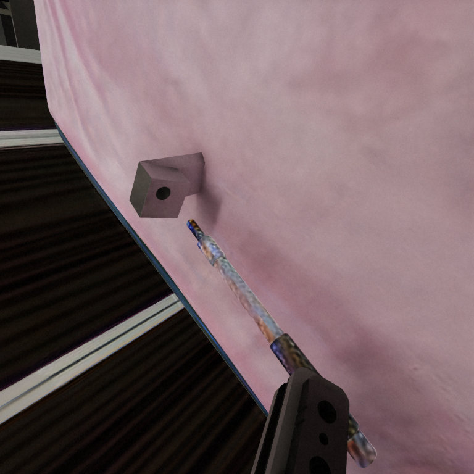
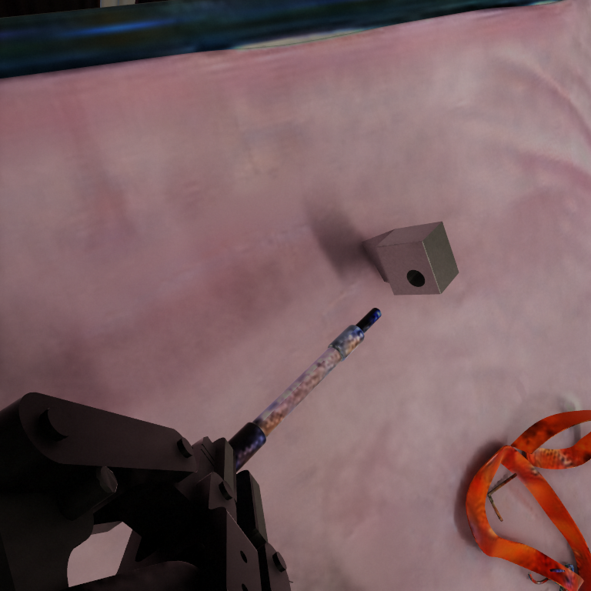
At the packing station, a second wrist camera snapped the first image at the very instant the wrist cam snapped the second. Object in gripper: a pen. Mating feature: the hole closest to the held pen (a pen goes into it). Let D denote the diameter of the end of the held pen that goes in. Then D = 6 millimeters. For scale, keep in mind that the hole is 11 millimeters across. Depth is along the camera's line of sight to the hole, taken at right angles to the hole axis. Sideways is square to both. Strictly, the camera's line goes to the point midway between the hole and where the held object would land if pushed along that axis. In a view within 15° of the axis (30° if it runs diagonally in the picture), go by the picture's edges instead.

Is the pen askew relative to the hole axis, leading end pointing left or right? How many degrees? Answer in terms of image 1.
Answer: Right, 1 degree
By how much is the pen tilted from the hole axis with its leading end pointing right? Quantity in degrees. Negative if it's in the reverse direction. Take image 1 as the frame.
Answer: +1
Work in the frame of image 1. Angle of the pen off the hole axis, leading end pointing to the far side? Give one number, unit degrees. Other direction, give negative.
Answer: -1
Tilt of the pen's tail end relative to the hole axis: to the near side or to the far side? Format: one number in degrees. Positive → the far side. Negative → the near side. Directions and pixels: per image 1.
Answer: +1
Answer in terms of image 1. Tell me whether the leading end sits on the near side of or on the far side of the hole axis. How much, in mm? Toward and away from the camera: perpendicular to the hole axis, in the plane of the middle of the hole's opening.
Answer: Far side, 3.3 mm
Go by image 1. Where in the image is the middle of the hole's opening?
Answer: (163, 193)
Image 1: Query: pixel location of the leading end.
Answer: (190, 222)
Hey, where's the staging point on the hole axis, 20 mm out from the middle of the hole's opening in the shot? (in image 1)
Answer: (175, 209)
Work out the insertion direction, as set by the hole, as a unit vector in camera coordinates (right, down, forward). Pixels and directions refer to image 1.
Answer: [-0.57, -0.62, 0.54]
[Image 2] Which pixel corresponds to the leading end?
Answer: (377, 311)
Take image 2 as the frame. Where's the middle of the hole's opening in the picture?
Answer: (415, 278)
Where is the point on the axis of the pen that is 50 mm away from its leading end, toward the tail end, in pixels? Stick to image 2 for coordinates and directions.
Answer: (318, 370)
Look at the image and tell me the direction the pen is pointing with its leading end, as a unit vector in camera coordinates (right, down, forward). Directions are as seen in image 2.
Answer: [0.64, -0.51, 0.57]
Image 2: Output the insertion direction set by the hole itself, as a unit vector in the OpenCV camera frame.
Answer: [0.63, -0.53, 0.56]
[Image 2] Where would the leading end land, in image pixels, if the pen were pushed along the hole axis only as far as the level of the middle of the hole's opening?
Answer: (409, 278)
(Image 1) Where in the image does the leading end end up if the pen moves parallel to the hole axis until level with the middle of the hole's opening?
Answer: (168, 194)
